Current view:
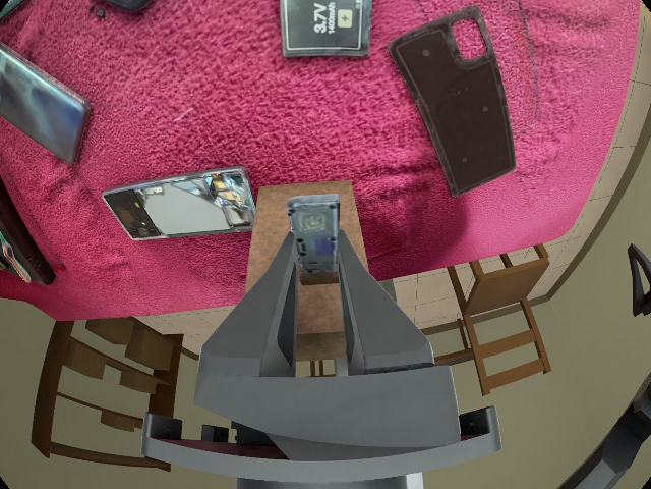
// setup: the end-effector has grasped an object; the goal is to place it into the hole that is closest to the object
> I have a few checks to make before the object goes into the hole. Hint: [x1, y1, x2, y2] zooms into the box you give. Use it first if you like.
[230, 160, 410, 340]
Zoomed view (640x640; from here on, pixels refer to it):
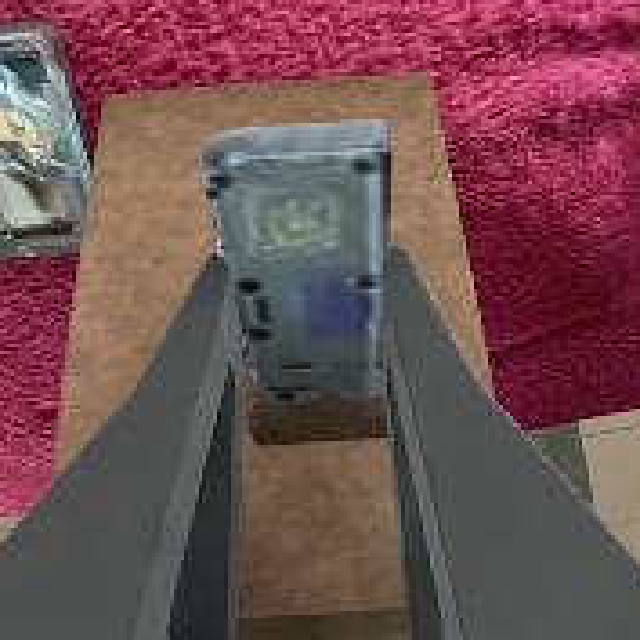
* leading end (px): (320, 393)
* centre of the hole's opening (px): (324, 419)
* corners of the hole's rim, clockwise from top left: (246, 403), (399, 393), (404, 436), (247, 447)
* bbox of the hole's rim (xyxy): [246, 393, 404, 447]
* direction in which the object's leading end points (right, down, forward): [0.04, 0.51, 0.86]
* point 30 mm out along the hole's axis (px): (316, 312)
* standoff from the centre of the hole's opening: 4.9 mm
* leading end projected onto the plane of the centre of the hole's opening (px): (321, 408)
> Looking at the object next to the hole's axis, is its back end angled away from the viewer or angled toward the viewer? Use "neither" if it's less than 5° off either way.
toward
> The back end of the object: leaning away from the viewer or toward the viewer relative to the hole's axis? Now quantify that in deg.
8° toward
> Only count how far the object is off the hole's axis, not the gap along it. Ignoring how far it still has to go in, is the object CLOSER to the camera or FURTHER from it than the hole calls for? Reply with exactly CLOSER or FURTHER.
FURTHER
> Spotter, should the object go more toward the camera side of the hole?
Yes
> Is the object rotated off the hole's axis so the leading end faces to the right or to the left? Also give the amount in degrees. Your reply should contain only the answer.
1° right
